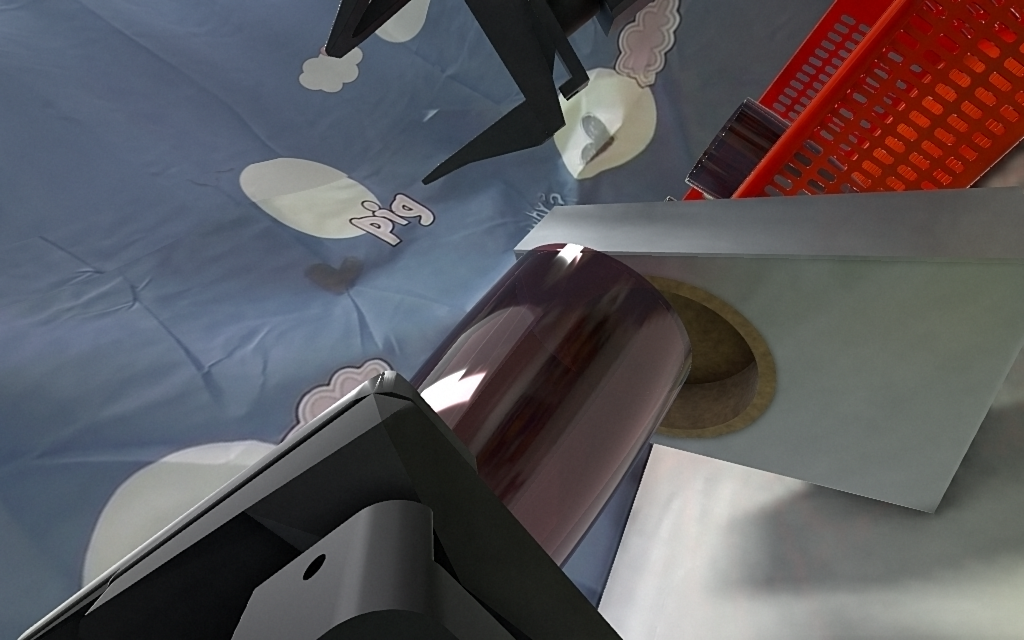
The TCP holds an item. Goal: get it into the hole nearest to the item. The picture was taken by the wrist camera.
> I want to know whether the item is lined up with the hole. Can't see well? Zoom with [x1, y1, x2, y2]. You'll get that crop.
[400, 0, 910, 510]
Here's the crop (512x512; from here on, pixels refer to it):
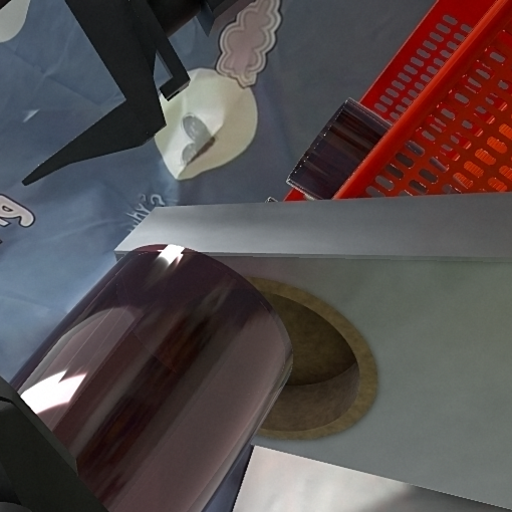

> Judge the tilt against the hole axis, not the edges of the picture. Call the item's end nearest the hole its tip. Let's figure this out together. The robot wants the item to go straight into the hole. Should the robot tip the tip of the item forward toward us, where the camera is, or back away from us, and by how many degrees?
Back away from us, 9 degrees.

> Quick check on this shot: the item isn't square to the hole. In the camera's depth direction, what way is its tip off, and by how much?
Toward the camera, 9°

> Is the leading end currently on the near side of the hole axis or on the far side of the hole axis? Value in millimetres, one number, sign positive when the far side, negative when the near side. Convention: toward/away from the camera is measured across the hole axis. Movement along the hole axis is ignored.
-18.3

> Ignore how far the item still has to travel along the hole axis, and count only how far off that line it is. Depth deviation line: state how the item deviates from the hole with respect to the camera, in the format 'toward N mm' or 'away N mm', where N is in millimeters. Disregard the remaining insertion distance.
toward 18.3 mm
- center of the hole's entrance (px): (253, 366)
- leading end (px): (192, 328)
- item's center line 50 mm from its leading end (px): (116, 428)
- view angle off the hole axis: 46°
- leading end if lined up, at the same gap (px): (244, 388)
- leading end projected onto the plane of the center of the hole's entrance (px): (204, 308)
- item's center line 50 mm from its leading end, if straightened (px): (134, 427)
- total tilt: 11°
